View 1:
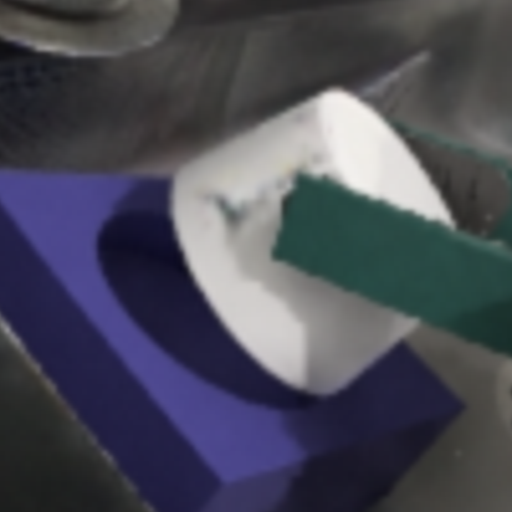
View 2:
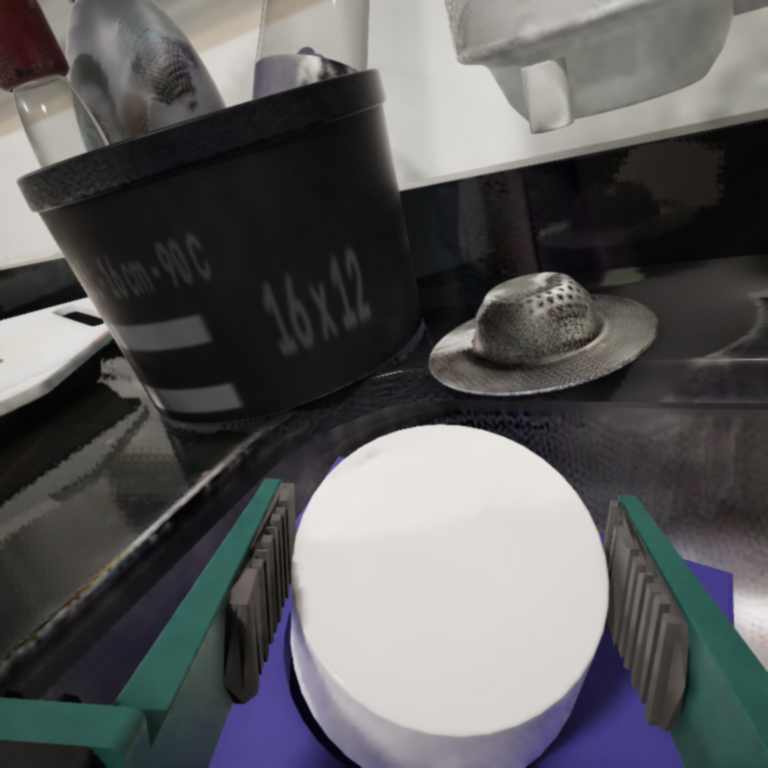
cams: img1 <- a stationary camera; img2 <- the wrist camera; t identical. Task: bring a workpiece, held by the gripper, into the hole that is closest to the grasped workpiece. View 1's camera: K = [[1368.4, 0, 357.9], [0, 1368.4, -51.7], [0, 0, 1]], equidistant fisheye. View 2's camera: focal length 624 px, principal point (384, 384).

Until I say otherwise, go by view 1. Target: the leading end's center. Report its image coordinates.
(263, 276)

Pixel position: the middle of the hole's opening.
(217, 306)

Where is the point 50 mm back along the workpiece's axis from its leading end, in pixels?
(396, 187)

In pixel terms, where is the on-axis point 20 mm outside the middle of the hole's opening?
(254, 259)

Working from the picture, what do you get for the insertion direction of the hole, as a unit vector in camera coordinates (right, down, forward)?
[-0.59, 0.79, 0.19]

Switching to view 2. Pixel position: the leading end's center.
(436, 620)

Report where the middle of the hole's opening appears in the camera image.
(423, 634)

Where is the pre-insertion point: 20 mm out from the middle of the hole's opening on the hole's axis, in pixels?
(426, 596)

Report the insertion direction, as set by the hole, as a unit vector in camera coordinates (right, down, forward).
[0.01, 0.79, 0.62]

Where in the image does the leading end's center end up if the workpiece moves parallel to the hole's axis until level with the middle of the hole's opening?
(433, 650)

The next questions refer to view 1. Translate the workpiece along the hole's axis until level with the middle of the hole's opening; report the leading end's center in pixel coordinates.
(233, 314)

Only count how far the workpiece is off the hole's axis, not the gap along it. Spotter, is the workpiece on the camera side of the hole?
No

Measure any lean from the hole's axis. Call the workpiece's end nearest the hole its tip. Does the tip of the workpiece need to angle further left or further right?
Further right

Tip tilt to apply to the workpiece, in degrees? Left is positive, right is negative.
-16°
